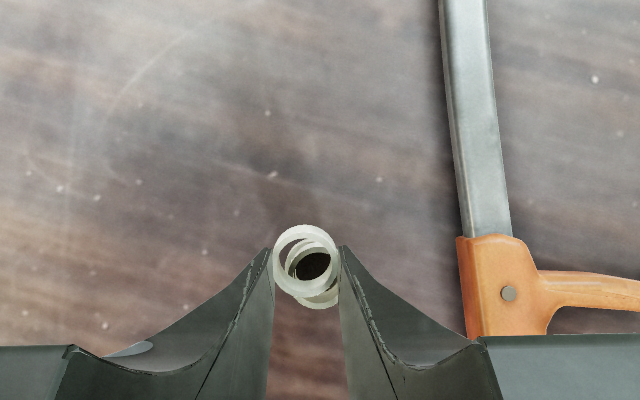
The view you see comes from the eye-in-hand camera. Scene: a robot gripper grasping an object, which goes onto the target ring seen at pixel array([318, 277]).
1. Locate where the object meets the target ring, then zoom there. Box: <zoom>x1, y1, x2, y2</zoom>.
<zoom>240, 170, 410, 340</zoom>
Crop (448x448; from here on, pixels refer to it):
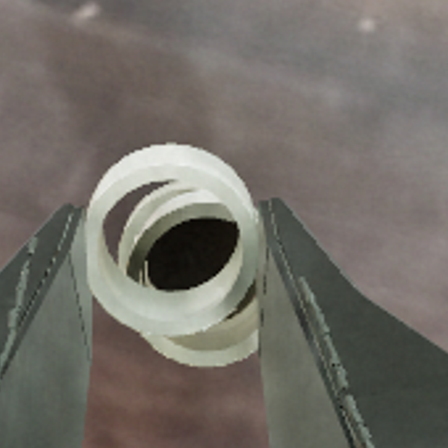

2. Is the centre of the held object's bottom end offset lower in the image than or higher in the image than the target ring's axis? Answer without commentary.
Higher

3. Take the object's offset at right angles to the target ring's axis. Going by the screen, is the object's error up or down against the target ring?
The error is up on the screen.

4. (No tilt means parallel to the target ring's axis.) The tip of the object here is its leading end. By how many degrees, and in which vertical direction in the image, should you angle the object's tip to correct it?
10° down

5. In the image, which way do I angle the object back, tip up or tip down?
Tip down
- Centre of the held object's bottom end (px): [171, 226]
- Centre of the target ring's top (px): [206, 284]
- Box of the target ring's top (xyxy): [125, 202, 288, 366]
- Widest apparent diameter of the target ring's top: 167 px
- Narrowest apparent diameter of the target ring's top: 163 px
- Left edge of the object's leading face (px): [86, 226]
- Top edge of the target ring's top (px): [206, 201]
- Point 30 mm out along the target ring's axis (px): [213, 330]
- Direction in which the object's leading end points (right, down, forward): [-0.01, -0.16, 0.99]

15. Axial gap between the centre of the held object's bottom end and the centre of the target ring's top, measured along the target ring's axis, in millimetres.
Hard to tell when looking along the axis: about 0 to 14 mm. A look from the side would settle it.
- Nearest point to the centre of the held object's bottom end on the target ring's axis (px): [207, 287]
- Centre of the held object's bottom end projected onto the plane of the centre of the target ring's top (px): [171, 224]
